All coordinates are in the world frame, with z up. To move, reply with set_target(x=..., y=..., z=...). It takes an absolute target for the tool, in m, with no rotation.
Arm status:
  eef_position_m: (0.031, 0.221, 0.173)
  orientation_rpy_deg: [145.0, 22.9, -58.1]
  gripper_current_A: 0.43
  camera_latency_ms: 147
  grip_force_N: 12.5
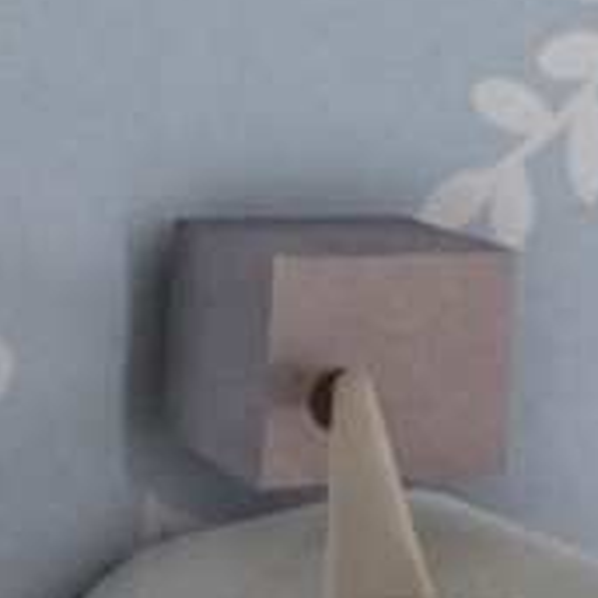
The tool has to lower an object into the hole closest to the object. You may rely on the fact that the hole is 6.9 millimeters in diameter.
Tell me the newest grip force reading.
12.5 N
